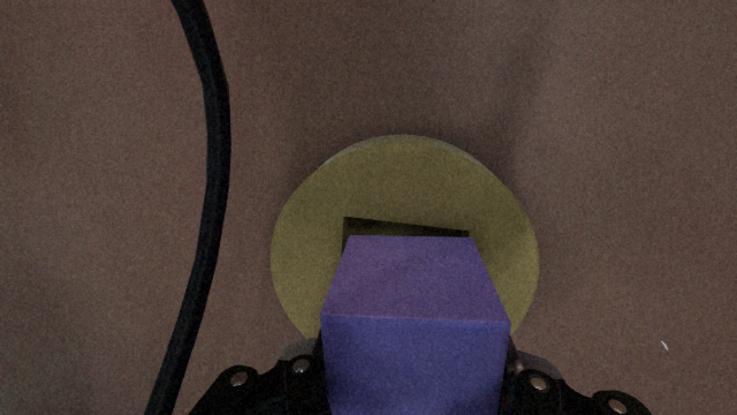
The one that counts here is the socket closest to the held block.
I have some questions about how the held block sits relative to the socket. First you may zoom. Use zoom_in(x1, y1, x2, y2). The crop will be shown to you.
zoom_in(230, 115, 530, 415)
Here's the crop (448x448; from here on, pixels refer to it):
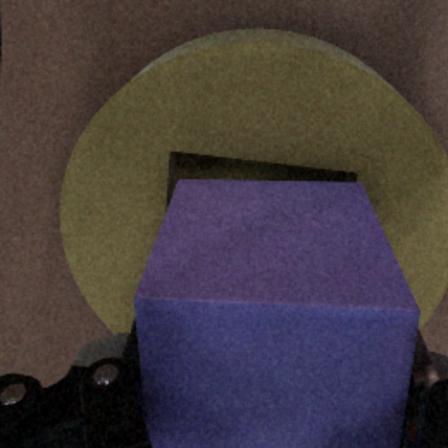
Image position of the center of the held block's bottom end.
(267,258)
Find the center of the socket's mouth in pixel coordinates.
(251,243)
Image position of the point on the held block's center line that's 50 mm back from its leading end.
(269,373)
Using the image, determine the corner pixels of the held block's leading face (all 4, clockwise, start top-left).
(178,177), (362,181), (348,331), (186,323)
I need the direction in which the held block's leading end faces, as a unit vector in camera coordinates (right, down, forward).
[0.11, -0.35, 0.93]
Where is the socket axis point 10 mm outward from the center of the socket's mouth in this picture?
(251,259)
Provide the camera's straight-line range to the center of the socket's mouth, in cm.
18.0 cm
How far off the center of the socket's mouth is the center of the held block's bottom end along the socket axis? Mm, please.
8.9 mm
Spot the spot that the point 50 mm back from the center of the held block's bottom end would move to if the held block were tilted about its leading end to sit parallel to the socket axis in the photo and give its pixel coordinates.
(269,373)
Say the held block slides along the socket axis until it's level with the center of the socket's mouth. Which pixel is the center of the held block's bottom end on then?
(266,244)
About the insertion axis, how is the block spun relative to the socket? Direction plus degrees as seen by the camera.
CCW 7°
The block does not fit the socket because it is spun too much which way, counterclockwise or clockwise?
counterclockwise
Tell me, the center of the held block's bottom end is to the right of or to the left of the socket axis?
Right
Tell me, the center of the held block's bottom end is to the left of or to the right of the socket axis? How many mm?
Right, 5.6 mm
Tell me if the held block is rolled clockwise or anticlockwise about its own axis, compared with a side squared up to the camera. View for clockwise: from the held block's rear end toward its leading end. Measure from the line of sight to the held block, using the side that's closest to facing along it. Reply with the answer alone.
Clockwise
